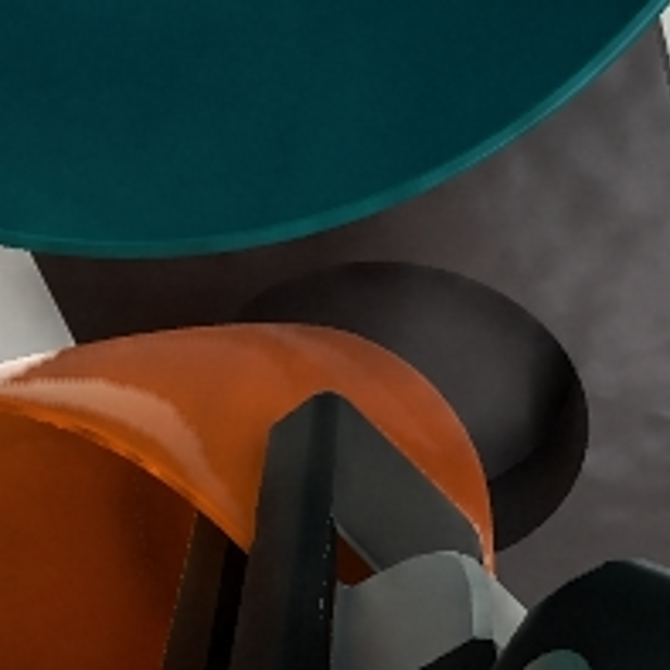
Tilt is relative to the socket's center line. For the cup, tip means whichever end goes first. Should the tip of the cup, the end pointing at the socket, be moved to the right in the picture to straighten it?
No
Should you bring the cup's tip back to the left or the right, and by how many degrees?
The left, 18°
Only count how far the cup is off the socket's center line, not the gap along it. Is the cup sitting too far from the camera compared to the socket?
Yes
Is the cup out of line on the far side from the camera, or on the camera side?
On the far side from the camera, 4 mm.
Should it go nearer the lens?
Yes
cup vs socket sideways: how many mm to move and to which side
9 mm, right
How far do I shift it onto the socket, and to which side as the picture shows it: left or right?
9 mm to the right
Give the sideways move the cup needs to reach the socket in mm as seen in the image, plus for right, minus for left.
+9 mm
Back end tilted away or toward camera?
toward
